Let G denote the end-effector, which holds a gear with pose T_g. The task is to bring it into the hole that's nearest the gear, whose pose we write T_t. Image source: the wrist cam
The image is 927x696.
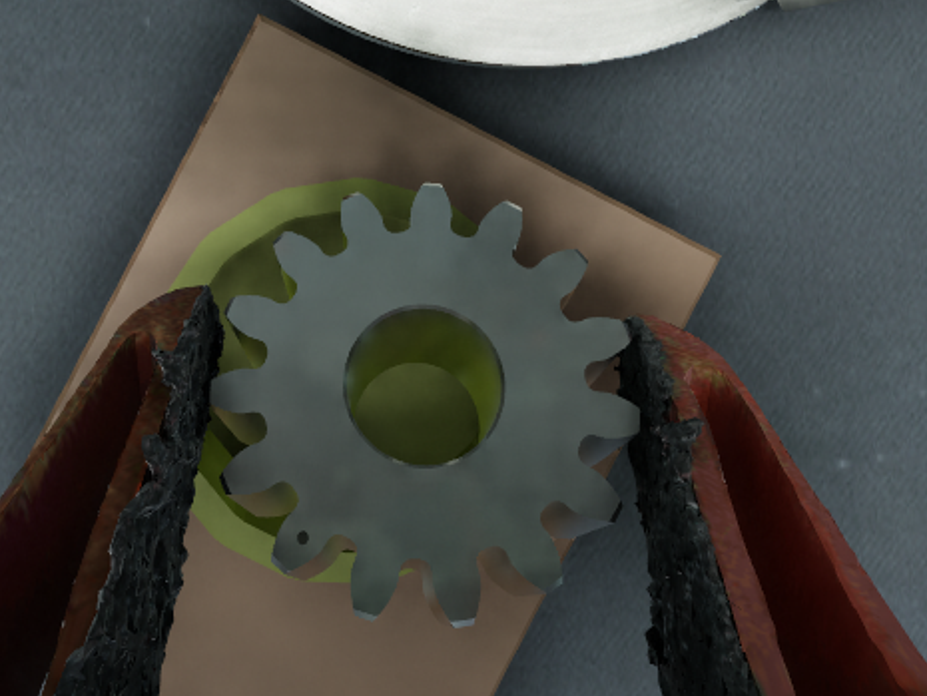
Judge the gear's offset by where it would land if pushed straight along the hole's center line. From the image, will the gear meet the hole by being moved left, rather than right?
Yes

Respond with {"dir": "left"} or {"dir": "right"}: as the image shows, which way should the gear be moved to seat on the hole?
{"dir": "left"}

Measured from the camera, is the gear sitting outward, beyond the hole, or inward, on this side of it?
Outward

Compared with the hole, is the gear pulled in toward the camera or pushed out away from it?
Pushed out

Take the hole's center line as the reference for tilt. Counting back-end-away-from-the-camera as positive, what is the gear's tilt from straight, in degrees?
-28 degrees

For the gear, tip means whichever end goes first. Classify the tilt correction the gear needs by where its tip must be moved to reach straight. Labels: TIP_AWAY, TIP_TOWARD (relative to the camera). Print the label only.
TIP_TOWARD

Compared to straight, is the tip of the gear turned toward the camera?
No
